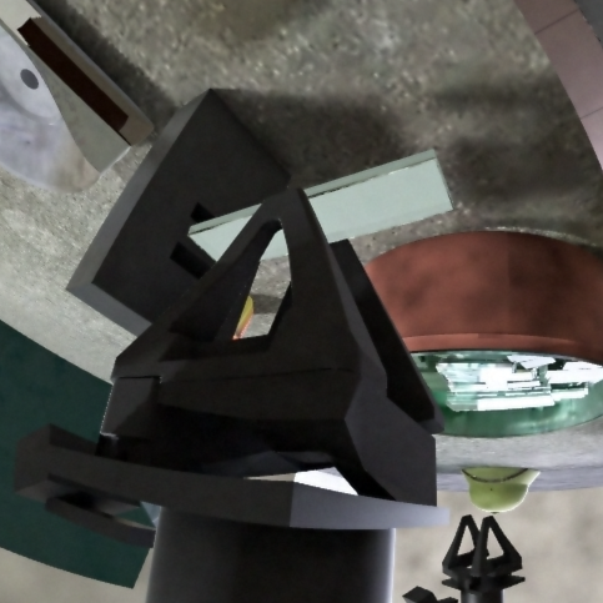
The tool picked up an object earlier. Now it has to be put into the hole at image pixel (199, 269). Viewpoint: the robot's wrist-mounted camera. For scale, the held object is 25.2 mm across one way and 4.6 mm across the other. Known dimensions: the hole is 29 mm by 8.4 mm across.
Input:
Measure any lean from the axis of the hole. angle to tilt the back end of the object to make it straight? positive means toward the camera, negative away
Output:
+13°
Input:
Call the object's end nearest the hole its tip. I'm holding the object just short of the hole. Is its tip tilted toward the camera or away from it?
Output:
Toward the camera.
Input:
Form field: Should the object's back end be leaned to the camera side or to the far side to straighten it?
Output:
The back end should be leaned 13° to the camera side.
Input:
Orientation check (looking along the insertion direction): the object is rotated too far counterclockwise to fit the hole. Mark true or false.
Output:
True
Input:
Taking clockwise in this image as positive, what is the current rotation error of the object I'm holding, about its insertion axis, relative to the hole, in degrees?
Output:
-2°
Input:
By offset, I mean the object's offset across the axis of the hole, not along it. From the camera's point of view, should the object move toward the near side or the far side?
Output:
Toward the near side.
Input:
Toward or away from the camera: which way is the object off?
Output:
Away from the camera
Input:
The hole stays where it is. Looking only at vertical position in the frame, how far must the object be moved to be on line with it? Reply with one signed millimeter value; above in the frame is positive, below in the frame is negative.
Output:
-7.3 mm
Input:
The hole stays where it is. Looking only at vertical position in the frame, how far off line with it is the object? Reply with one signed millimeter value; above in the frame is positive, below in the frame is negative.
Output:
+7.3 mm
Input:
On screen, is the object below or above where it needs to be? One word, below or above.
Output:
above
